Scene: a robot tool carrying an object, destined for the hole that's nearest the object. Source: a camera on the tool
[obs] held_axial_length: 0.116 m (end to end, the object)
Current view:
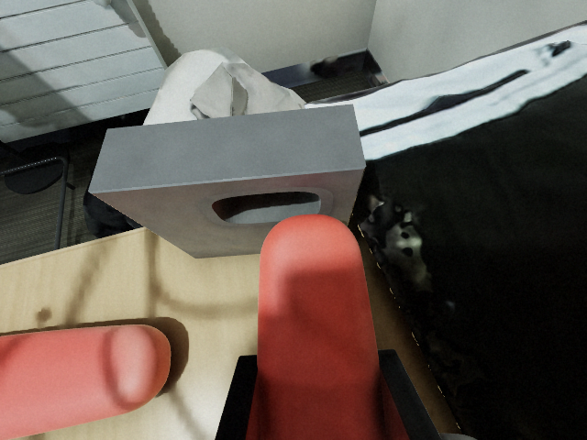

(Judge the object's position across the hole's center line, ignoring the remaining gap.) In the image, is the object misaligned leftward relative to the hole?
No
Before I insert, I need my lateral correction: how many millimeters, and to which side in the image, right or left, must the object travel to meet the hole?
13.9 mm, left
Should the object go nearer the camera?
No
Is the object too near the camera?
Yes
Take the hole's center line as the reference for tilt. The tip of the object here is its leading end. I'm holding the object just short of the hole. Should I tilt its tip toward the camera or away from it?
Away from the camera.
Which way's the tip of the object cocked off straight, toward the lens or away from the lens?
Toward
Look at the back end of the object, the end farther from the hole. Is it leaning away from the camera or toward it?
Away
